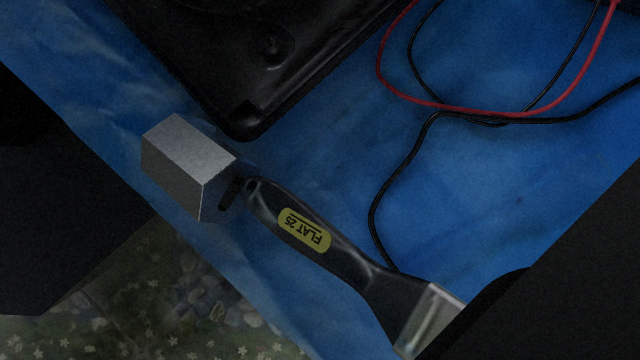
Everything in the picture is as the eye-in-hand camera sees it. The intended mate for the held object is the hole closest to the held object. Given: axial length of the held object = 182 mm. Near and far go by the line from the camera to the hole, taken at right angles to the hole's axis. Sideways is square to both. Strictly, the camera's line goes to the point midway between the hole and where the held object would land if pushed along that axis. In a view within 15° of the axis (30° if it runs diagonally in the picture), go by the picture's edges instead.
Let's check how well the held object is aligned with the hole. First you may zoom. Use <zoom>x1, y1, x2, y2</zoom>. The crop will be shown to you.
<zoom>140, 110, 350, 320</zoom>
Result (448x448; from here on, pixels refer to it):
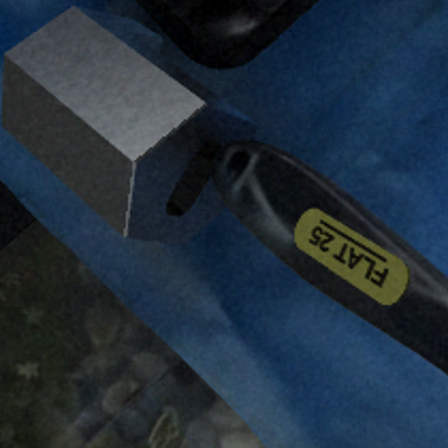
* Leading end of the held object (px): [220, 155]
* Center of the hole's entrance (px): [194, 179]
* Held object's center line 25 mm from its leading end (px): [276, 198]
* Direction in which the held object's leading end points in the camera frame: [-0.64, -0.38, 0.67]
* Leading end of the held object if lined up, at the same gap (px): [197, 182]
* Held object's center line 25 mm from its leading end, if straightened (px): [289, 208]
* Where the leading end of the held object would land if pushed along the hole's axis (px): [217, 153]
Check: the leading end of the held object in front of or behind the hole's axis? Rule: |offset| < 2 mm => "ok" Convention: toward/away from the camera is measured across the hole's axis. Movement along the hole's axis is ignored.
ok
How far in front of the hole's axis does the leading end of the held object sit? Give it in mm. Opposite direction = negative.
-0.6
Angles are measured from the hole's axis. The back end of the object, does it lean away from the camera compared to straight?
No
